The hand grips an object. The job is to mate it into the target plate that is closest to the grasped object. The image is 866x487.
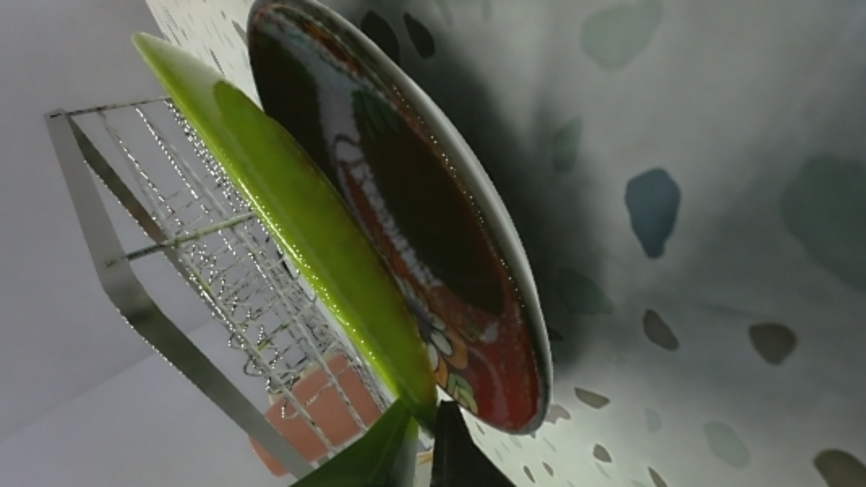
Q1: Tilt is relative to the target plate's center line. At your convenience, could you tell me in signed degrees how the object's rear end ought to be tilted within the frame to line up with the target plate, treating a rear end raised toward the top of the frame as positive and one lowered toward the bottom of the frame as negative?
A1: +2.8°

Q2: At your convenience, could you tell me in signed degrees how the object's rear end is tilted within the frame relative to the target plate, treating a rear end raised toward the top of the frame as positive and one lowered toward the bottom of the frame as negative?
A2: -2.8°

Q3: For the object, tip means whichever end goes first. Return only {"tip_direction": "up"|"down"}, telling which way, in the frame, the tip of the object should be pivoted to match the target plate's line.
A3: {"tip_direction": "down"}

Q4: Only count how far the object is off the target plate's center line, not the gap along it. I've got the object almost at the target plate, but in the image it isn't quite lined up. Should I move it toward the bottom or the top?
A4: bottom

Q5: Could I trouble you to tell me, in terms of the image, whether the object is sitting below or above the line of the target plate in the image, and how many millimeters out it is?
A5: Above, 12.2 mm

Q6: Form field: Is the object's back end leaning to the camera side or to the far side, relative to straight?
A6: The back end leans 5.2° to the far side.

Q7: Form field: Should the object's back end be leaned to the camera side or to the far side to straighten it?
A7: The back end should be leaned 5.2° to the camera side.

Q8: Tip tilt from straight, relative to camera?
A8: 5.2° toward the camera.

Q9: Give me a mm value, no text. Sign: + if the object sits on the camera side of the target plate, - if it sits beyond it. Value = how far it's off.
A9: -8.2

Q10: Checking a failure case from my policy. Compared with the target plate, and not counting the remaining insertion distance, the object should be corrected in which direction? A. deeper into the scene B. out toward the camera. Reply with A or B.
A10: B
